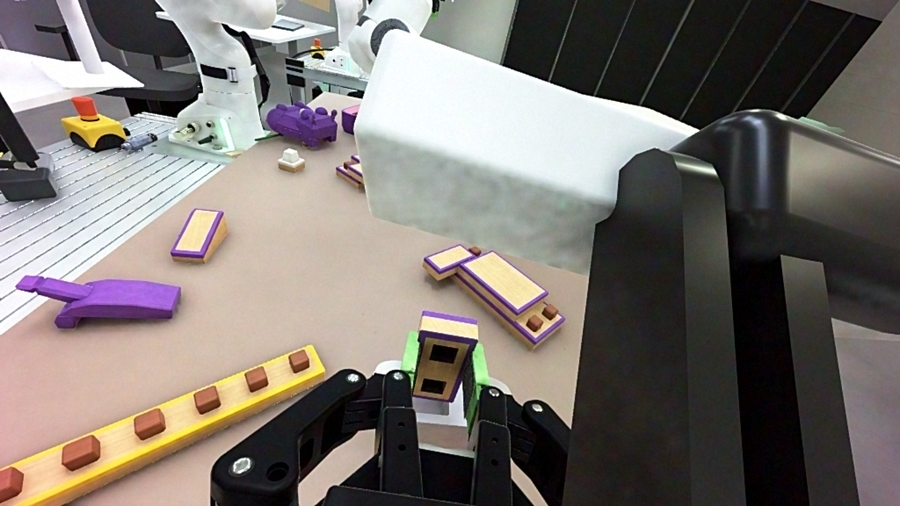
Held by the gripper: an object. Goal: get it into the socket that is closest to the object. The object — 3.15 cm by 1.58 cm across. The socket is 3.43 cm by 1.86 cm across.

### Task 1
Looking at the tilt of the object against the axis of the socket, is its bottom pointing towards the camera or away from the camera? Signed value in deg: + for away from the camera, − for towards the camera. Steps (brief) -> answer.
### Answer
If it were straight, the object would be seen about 32° from end-on
It's seen about 32° from end-on
Its top leans 32 - 32 = 0°
Answer: 0

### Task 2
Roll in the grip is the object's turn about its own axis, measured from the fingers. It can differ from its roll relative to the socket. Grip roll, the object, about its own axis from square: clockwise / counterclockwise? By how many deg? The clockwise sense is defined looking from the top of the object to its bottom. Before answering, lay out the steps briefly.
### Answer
Across its bottom, its midline runs from (406, 385) to (453, 392)
Square in the fingers, that would run from (406, 384) to (453, 393)
So it's rolled about 1° counterclockwise
Answer: 1° counterclockwise

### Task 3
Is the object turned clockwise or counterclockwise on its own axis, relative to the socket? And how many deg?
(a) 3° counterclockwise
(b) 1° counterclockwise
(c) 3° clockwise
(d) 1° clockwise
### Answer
c

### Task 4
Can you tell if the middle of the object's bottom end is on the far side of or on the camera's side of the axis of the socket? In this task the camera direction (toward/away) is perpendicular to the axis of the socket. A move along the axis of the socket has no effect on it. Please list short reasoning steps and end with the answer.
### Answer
Bottom at (430, 389), socket at (425, 400)
Gap along the axis ≈ 27.2 mm
Pushed straight in, it lands at (423, 410)
Its miss has a component of 9.5 px towards the camera
Scale that way ≈ 1.36 px/mm
Offset = 9.5 / 1.36 = 7.0 mm
Answer: Camera's side

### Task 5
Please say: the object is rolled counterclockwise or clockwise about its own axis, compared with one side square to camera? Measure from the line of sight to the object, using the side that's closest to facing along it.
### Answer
Counterclockwise

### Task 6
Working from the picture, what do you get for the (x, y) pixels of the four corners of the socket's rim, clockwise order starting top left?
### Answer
(403, 386), (449, 391), (449, 415), (400, 411)

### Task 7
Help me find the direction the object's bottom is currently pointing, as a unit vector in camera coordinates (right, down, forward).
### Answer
[-0.21, 0.79, 0.58]

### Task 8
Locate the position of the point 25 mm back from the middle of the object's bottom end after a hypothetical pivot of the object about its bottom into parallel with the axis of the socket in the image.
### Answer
(436, 366)
